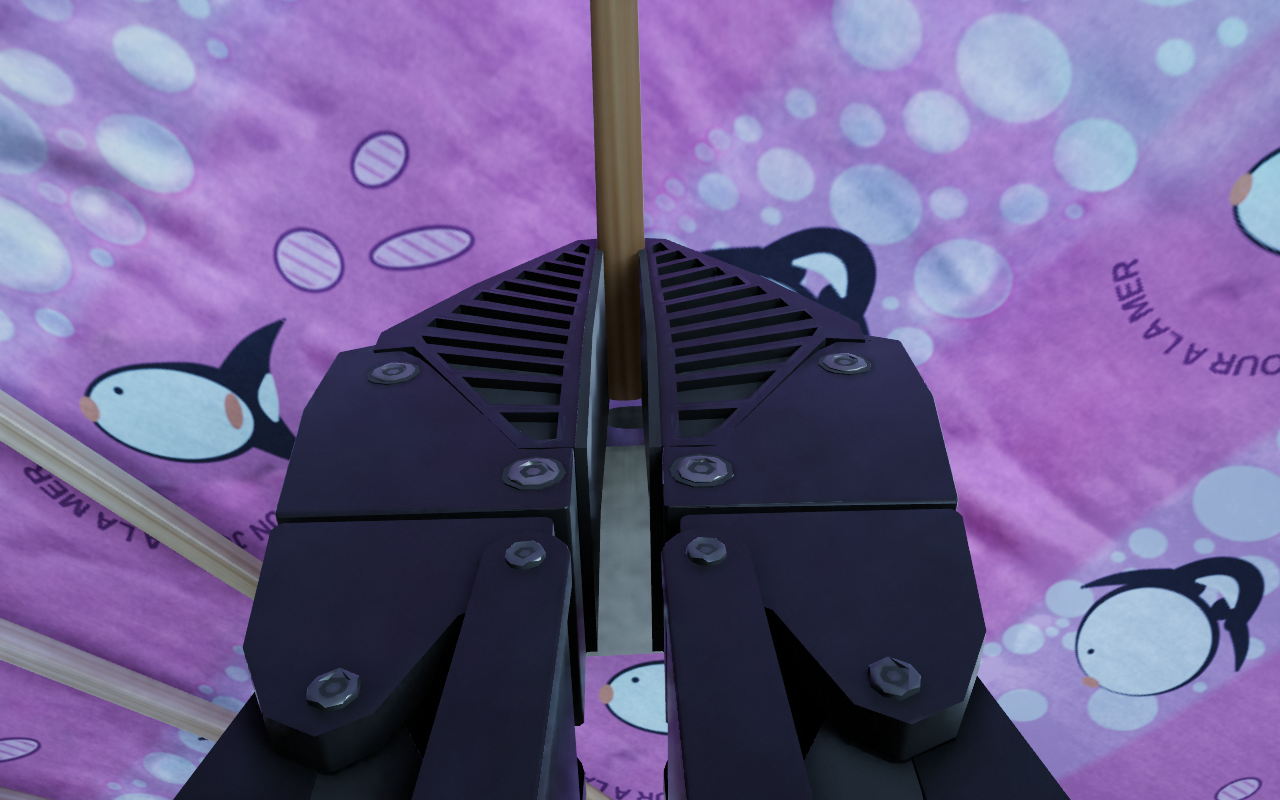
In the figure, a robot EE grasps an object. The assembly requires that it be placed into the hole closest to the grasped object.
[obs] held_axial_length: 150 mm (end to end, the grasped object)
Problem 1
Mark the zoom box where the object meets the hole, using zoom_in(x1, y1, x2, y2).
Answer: zoom_in(490, 200, 740, 450)
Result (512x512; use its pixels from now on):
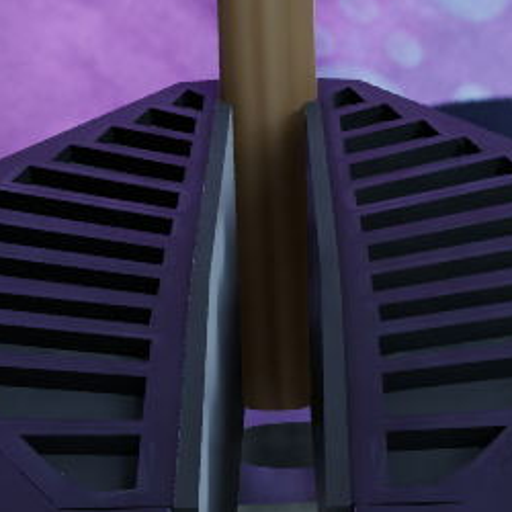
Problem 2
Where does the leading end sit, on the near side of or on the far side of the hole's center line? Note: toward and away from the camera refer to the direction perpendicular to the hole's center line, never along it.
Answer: far side
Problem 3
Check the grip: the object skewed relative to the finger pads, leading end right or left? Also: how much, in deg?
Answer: 0°
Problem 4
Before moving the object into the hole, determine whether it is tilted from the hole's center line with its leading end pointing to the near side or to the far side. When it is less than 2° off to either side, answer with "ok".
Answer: ok
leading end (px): (277, 403)
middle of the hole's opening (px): (299, 444)
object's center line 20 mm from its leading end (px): (270, 169)
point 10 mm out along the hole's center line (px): (296, 333)
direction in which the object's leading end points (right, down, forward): [0.02, 0.90, 0.44]
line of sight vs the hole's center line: 62°
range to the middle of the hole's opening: 14.4 cm
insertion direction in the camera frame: [0.02, 0.89, 0.46]
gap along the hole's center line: 3.0 mm
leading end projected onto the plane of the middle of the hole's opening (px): (278, 435)
